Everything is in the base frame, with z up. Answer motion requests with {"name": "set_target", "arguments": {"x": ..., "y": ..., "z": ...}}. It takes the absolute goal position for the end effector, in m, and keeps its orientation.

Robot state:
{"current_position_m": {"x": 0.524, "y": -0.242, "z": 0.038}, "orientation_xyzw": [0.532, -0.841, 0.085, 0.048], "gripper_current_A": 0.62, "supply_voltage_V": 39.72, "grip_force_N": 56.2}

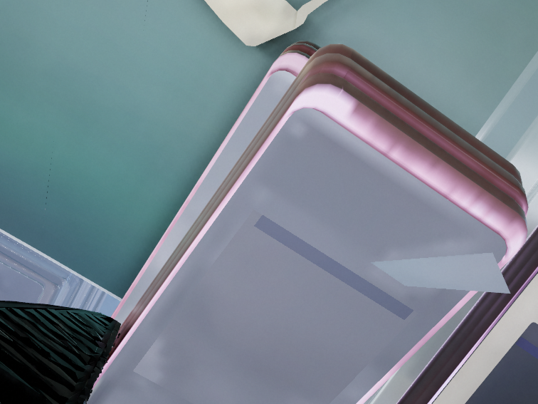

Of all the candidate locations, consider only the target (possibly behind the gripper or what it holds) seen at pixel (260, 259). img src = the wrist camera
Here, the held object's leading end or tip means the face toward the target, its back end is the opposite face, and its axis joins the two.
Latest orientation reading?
[0.532, -0.841, 0.085, 0.048]
